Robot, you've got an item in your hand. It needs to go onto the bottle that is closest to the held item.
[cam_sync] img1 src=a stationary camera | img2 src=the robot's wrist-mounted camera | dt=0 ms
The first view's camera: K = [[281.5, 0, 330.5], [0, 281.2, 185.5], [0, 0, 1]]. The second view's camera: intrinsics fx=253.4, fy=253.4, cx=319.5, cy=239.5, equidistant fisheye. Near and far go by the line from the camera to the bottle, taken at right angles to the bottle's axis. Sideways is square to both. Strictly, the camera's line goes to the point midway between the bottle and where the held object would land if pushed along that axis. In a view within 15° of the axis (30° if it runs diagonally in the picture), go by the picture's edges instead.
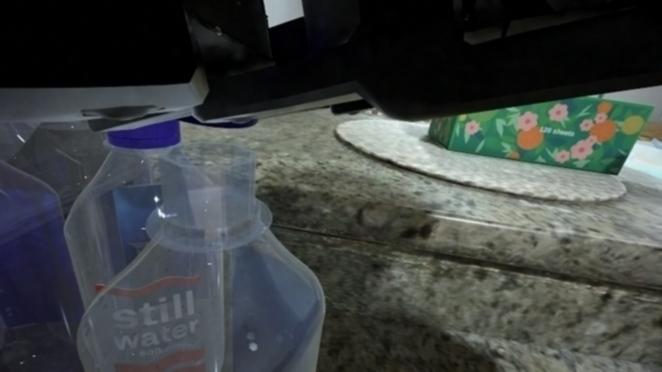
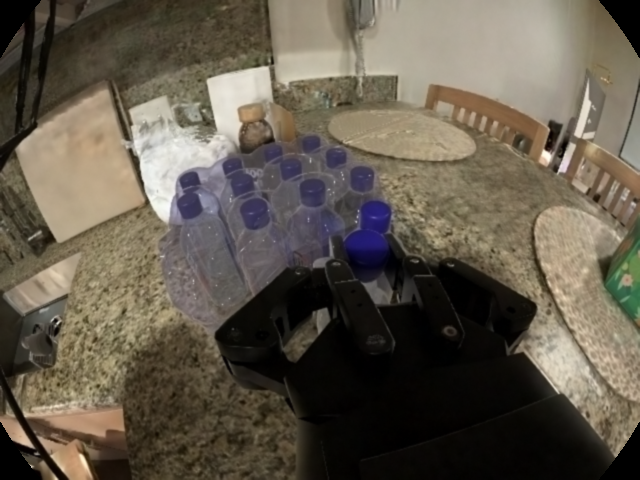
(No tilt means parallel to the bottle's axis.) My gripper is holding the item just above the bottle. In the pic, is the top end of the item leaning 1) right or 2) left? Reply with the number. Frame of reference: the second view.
1
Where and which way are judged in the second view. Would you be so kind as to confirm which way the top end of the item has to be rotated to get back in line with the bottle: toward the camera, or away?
Away
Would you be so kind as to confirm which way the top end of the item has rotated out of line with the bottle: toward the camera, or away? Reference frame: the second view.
Toward
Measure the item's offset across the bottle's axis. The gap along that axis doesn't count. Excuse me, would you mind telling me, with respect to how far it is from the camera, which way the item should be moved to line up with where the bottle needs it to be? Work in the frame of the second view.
Nearer the camera
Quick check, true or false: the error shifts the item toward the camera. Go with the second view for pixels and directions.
False
